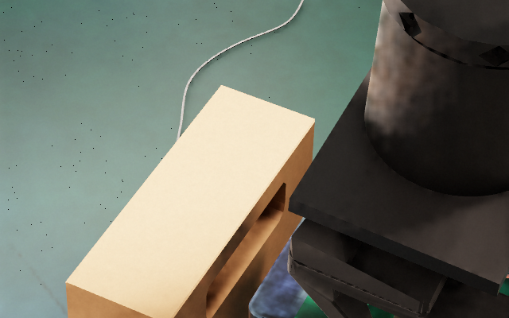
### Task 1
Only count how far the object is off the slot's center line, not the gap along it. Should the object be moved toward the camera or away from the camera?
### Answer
toward the camera
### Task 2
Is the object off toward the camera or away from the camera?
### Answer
away from the camera
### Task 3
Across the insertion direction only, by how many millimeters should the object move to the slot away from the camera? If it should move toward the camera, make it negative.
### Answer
-3.3 mm
